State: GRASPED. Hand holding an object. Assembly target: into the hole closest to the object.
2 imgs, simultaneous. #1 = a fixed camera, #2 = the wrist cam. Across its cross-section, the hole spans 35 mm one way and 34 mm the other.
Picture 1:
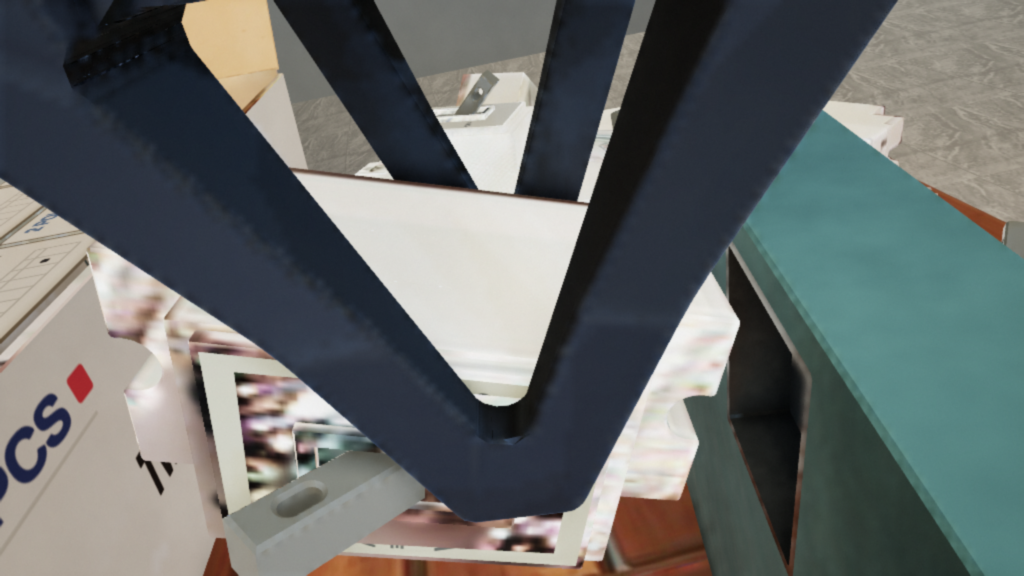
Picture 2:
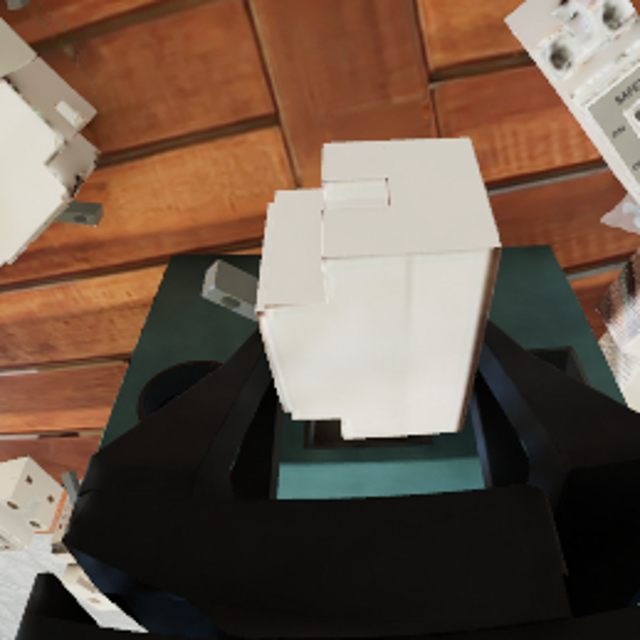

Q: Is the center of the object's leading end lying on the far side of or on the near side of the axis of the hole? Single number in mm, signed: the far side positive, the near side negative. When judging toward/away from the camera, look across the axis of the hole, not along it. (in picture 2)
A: -2.4

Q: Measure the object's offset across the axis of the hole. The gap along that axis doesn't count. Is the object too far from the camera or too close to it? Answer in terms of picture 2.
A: Too close to the camera, by 2.4 mm.

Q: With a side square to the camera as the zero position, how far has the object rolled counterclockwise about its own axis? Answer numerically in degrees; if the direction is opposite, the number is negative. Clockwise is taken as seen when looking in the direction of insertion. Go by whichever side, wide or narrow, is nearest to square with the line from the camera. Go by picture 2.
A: 5

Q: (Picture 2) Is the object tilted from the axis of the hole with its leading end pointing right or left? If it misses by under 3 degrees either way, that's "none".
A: none

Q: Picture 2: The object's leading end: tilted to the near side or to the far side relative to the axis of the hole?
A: Far side

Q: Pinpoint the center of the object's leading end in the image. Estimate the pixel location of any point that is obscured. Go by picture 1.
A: (683, 353)

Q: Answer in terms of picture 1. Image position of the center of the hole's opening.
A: (758, 400)

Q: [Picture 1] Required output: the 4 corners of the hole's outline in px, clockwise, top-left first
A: (728, 244), (805, 378), (791, 574), (728, 413)

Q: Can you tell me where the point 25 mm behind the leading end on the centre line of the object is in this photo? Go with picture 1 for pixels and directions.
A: (528, 340)

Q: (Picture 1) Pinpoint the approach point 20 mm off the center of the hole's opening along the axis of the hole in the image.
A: (623, 415)

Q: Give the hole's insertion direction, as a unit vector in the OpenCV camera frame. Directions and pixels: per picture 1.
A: [0.99, -0.13, -0.09]

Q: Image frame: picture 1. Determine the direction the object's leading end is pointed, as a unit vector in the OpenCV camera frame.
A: [0.99, 0.09, 0.07]

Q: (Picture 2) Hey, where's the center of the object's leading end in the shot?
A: (398, 385)

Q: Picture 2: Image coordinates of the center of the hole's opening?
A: (366, 400)

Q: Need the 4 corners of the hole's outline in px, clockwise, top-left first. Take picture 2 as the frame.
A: (312, 362), (416, 359), (427, 440), (309, 444)

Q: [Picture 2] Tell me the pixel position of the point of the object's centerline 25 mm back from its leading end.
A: (399, 339)

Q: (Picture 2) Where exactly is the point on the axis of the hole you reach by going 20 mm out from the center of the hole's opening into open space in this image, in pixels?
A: (365, 352)

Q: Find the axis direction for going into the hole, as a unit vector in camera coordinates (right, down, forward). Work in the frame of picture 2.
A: [0.01, 0.89, 0.45]

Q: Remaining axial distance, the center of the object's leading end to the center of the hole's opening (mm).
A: 8.9 mm

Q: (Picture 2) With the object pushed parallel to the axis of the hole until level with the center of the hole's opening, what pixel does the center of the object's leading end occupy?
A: (398, 405)

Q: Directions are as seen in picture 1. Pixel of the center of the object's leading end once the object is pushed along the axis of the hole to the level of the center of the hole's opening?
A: (740, 347)
